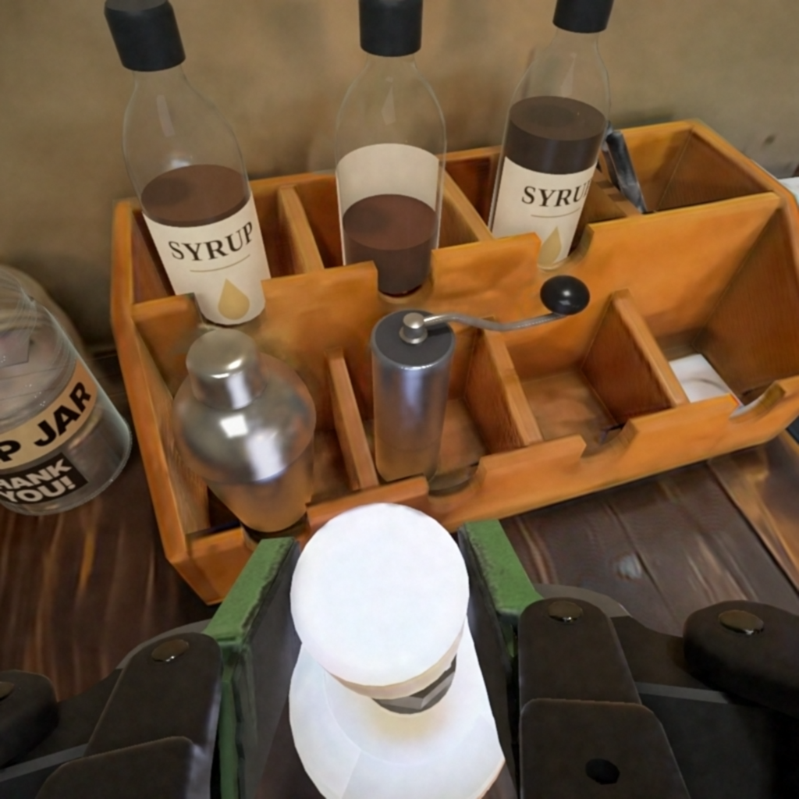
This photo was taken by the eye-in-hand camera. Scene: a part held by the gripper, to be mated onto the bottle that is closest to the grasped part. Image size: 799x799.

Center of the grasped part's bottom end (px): [387, 611]
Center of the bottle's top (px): [408, 640]
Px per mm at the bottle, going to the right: 3.8
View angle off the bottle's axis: 14°
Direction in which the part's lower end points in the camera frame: [0.06, 0.58, 0.81]
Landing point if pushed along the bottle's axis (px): [387, 647]

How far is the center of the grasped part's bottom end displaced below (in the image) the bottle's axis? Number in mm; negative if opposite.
1.6

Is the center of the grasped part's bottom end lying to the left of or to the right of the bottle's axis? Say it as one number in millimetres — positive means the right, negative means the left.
-5.3

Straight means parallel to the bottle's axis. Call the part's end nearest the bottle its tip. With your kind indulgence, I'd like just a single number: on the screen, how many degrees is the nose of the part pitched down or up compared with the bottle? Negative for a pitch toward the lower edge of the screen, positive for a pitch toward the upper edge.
+2°

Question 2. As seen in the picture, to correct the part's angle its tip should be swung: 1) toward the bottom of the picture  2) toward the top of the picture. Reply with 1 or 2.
1

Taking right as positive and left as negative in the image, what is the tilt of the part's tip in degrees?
5°

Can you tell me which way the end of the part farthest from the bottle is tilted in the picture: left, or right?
Left
